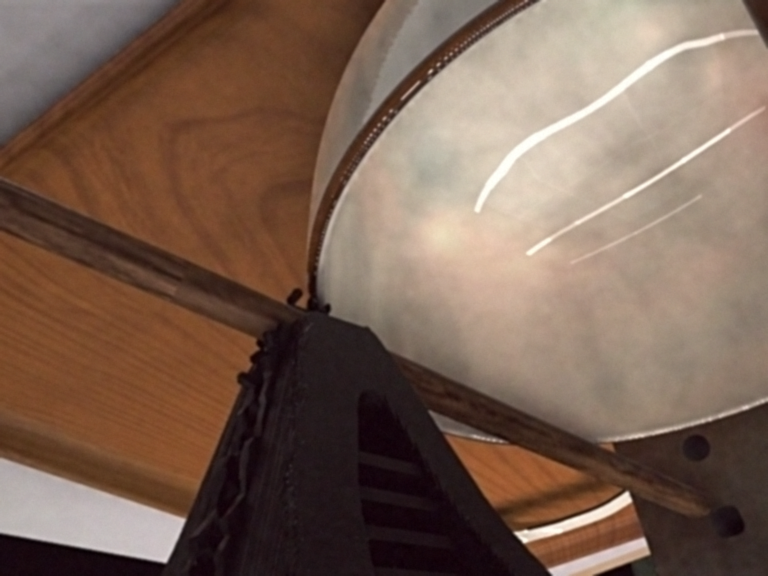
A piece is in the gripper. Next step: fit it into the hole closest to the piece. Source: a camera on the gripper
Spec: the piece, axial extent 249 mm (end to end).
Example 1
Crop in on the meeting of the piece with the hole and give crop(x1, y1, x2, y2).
crop(628, 436, 768, 576)
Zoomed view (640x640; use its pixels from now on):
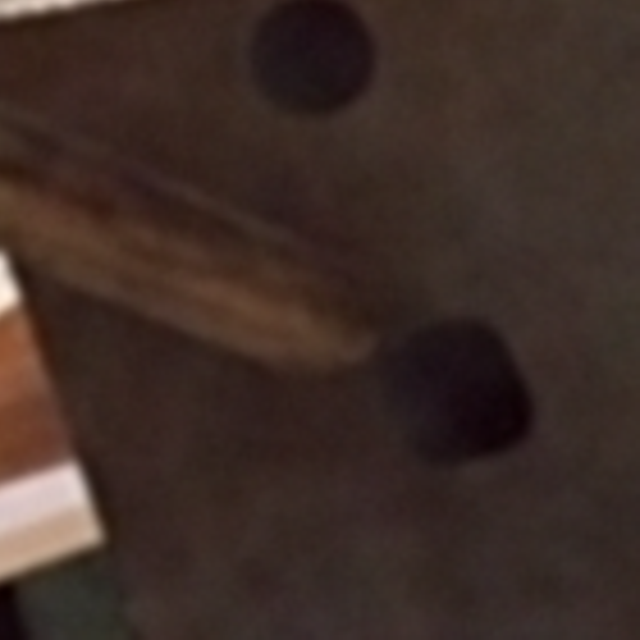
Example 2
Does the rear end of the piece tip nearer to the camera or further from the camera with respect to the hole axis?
further
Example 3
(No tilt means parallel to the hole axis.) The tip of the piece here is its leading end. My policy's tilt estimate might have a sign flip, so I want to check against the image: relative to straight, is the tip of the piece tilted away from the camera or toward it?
The tip is tilted toward the camera.
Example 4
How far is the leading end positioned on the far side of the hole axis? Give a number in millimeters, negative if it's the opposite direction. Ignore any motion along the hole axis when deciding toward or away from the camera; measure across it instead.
4.9
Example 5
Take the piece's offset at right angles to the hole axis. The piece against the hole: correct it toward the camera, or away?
toward the camera
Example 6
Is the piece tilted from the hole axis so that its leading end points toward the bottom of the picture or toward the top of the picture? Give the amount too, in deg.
3 degrees up
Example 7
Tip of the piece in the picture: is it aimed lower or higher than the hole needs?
higher
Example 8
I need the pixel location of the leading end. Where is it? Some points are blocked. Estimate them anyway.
[325, 319]
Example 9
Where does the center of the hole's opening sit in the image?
[453, 391]
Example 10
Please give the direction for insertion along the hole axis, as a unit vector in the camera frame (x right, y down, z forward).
[0.66, 0.40, 0.64]
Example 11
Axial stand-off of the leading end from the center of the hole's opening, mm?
7.7 mm
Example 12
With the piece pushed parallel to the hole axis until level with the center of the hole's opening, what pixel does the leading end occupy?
[375, 347]
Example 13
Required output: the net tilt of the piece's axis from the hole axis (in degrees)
4
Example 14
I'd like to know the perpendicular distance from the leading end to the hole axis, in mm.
4.9
